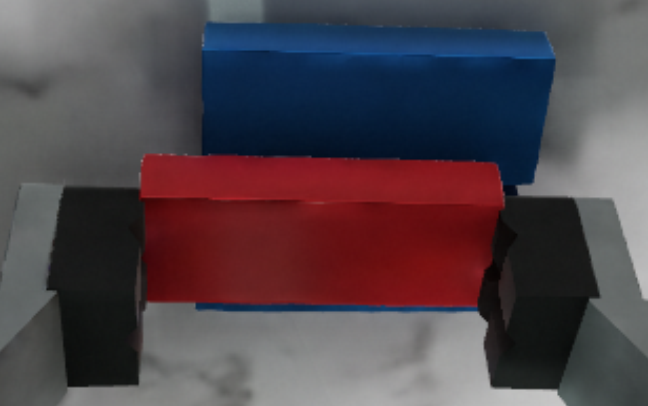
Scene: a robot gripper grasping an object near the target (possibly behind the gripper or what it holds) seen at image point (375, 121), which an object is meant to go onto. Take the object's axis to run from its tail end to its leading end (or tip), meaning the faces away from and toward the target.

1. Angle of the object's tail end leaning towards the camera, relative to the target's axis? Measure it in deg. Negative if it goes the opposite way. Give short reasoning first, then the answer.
Leading end at x=317, y=210
10 mm back along its center line: x=319, y=273
If it were straight, that would be at x=320, y=264
The difference has a component of 9.3 px further from the camera
At about 6.33 px/mm, that's 9.3 / 6.33 = 1.5 mm
Its tail end leans asin(1.5 / 10) = 9° that way, so its leading end points nearer to the camera
Final answer: -9

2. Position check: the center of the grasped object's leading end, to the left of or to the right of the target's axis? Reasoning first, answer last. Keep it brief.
Leading end at x=317, y=210, target at x=375, y=121
Gap along the axis ≈ 4.7 mm
Pushed straight on, it lands at x=316, y=187
Its miss has a component of 65.6 px to the left
Scale that way ≈ 7.91 px/mm
Offset = 65.6 / 7.91 = 8.3 mm
Final answer: left

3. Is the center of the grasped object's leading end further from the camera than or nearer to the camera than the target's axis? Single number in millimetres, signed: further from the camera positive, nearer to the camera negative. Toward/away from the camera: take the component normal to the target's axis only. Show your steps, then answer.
Leading end at x=317, y=210, target at x=375, y=121
Gap along the axis ≈ 4.7 mm
Pushed straight on, it lands at x=316, y=187
Its miss has a component of 59.9 px further from the camera
Scale that way ≈ 6.33 px/mm
Offset = 59.9 / 6.33 = 9.5 mm
Final answer: 9.5

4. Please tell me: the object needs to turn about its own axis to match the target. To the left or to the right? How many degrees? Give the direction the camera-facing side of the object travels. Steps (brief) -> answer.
Across its leading end, its midline runs from x=143, y=206 to x=486, y=214
Matched to the target, that would run from x=143, y=208 to x=486, y=213
So it's rolled about 1° to the right
Final answer: left, 1 degree

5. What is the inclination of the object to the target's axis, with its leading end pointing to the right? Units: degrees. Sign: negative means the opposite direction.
1

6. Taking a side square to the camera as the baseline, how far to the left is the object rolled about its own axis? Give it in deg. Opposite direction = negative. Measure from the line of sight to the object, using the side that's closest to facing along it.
-6

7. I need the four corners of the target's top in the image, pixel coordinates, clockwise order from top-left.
x=200, y=48, x=559, y=57, x=535, y=188, x=199, y=182

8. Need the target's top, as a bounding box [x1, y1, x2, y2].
[199, 48, 559, 188]

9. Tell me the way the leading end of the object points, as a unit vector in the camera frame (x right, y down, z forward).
[-0.05, -0.65, 0.76]
